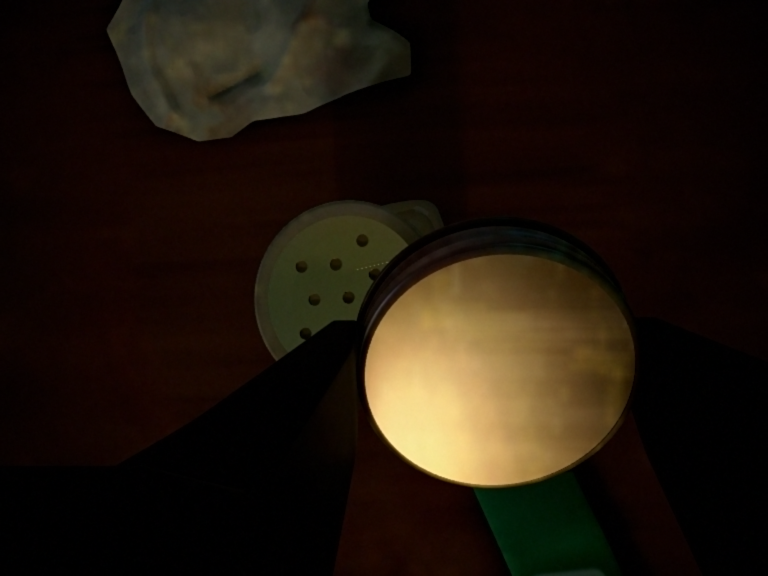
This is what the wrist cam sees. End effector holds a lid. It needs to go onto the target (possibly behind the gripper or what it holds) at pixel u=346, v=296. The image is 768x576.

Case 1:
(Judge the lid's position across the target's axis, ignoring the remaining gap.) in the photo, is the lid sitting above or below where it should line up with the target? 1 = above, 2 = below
2
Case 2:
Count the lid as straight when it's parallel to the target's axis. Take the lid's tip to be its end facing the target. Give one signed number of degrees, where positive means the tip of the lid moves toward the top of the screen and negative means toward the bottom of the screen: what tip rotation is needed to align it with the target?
-27
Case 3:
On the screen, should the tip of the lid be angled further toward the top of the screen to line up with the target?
No
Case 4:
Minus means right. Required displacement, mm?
28.3 mm
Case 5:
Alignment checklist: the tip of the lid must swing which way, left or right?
right
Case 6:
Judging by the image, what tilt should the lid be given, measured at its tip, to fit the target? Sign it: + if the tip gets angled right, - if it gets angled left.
6°
